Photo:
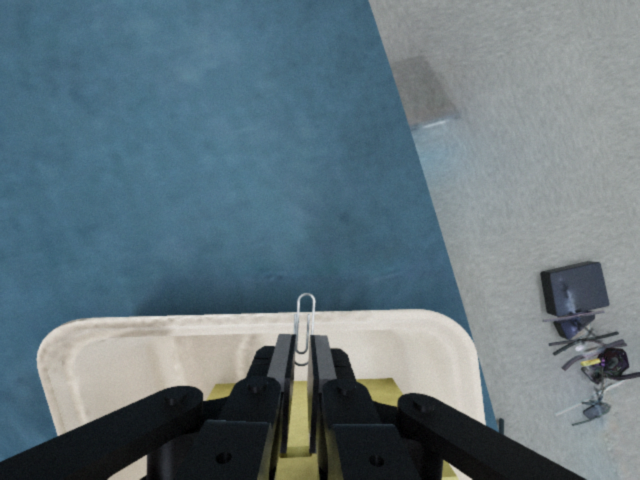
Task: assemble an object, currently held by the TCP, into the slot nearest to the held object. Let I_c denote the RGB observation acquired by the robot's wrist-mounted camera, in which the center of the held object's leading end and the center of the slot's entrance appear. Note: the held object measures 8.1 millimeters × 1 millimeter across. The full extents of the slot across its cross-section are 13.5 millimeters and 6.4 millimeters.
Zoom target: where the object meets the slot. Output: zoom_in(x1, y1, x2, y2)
zoom_in(150, 220, 410, 480)
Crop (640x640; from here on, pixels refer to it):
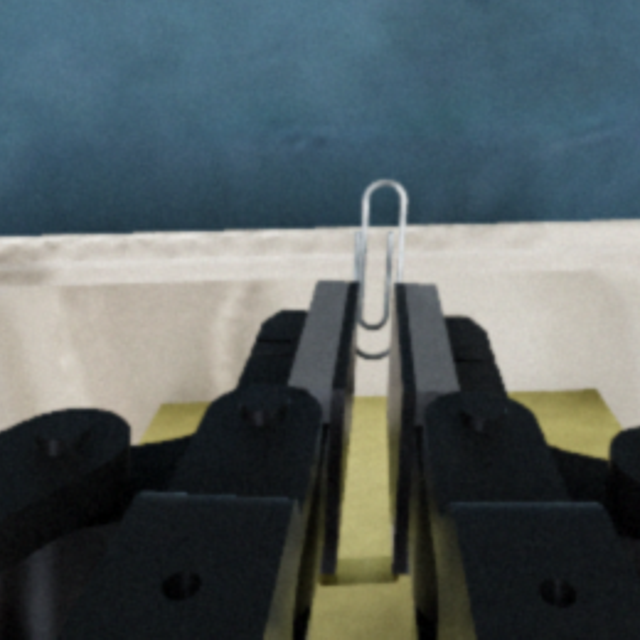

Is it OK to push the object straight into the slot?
Not yet. Swing the object's rear end 4 degrees to the left and 7 degrees away from the viewer, pivoting on its leading end. Turn it 5 degrees clockwise, as seen from its rear end. Shift the object 3 mm to the left. Then push it straight in.
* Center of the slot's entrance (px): (358,570)
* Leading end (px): (372,359)
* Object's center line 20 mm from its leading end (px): (380,240)
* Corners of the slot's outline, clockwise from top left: (317,559), (399,555), (400,582), (315,586)
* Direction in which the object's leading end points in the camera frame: [-0.06, 0.99, 0.13]
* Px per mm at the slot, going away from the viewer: 4.2
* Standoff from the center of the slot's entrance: 34 mm
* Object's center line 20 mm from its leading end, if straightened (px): (372,236)
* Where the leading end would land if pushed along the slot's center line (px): (374,572)
